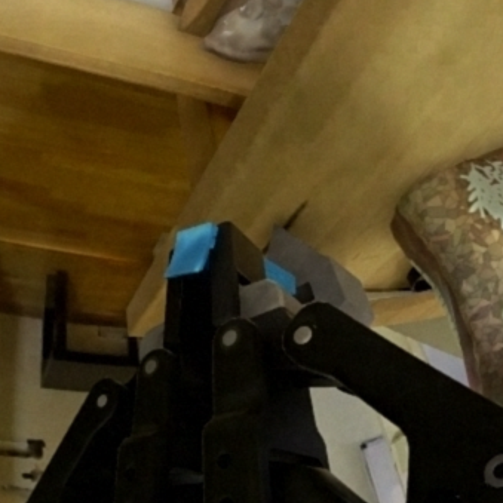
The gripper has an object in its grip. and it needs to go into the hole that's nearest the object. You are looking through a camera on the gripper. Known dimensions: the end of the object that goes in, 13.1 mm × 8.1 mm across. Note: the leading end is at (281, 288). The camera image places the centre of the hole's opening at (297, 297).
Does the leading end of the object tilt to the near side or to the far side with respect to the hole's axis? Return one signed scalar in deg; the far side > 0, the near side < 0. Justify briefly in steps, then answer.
If it were straight, the object would be seen about 33° from end-on
It's seen about 32° from end-on
Its back end leans 33 - 32 = 1° to the near side, so its leading end points to the far side
Answer: +1
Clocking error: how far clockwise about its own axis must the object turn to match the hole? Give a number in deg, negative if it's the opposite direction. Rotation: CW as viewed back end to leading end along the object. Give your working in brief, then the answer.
Across its leading end, its midline runs from (280, 279) to (281, 298)
Matched to the hole, that would run from (278, 280) to (283, 297)
So it's rolled about 14° clockwise
Answer: -14
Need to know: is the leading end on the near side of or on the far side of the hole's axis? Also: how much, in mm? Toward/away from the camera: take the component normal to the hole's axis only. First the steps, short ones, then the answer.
Leading end at (281, 288), hole at (297, 297)
Gap along the axis ≈ 10.3 mm
Pushed straight in, it lands at (292, 294)
Its miss has a component of 5.6 px to the far side
Scale that way ≈ 2.04 px/mm
Offset = 5.6 / 2.04 = 2.7 mm
Answer: far side, 2.7 mm
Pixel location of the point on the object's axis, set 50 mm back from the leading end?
(205, 246)
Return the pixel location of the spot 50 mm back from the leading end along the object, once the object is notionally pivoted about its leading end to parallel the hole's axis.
(204, 246)
